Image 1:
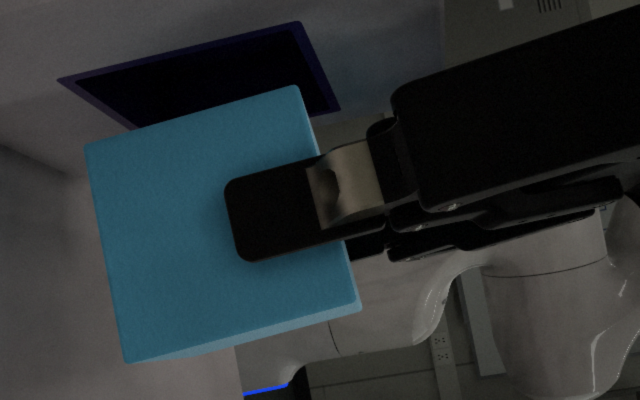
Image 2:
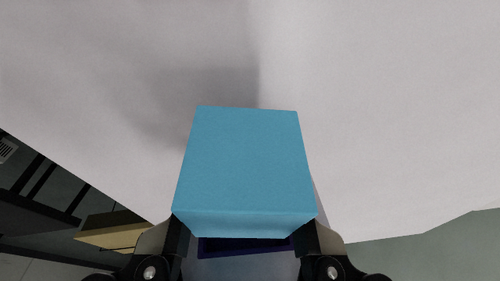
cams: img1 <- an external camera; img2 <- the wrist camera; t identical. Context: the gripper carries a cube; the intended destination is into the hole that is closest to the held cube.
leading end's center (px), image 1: [215, 144]
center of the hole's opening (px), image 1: [217, 97]
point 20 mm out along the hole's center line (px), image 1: [224, 157]
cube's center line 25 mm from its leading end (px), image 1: [233, 220]
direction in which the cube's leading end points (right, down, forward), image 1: [-0.26, -0.94, 0.22]
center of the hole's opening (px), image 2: [244, 205]
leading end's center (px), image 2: [242, 193]
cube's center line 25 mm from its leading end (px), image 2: [243, 179]
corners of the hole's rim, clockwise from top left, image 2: [207, 172], [274, 171], [290, 245], [202, 252]
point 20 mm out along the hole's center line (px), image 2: [246, 193]
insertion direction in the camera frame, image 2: [-0.11, 0.67, 0.74]
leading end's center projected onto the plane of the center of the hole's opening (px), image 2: [240, 201]
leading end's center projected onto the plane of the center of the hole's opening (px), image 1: [210, 102]

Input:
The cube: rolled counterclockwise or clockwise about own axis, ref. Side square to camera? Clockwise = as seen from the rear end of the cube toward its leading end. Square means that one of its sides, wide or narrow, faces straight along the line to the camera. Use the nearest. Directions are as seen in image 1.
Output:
counterclockwise

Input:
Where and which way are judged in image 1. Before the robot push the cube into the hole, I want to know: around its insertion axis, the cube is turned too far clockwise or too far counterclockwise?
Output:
Too far clockwise

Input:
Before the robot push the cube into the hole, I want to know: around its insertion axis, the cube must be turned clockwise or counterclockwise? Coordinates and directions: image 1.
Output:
Counterclockwise

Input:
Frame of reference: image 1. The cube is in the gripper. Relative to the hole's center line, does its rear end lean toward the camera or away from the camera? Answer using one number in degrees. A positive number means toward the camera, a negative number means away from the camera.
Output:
0

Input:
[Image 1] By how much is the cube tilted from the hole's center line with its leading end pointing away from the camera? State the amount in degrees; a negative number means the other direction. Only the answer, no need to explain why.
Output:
0

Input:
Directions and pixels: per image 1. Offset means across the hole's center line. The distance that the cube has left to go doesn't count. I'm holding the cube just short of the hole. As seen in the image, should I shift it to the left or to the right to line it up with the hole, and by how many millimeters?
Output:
To the right, 2.4 mm

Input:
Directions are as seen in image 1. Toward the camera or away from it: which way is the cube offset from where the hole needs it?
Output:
Away

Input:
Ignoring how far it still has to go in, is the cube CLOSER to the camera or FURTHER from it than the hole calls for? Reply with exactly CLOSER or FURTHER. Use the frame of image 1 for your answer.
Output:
FURTHER

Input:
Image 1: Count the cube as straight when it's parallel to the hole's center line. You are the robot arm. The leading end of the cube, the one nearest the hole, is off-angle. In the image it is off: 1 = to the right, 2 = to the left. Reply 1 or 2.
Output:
2

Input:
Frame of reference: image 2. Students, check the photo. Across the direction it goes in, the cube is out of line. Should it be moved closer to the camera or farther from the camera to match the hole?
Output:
Closer

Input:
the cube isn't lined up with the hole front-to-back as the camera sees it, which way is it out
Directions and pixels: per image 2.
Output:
back, away from the camera

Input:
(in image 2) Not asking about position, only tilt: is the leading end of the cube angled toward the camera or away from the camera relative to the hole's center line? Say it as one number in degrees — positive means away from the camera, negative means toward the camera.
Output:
6

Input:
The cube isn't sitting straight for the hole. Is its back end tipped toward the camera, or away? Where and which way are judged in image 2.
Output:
Toward

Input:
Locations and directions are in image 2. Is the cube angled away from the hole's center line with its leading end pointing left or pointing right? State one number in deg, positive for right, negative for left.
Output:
1
